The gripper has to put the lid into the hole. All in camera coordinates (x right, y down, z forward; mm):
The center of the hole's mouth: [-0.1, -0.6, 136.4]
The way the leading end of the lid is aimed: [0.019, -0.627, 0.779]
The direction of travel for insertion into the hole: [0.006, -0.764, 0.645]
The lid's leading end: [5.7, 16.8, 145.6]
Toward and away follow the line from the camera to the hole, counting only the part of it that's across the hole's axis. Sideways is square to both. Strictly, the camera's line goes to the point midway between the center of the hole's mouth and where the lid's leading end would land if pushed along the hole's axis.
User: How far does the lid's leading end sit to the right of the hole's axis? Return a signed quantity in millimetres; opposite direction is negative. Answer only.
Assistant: 5
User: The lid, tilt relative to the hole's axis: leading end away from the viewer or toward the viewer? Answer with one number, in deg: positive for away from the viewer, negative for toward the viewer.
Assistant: 11
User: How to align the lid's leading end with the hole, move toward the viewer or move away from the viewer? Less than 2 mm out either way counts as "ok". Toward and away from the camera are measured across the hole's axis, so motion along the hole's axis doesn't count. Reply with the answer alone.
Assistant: toward
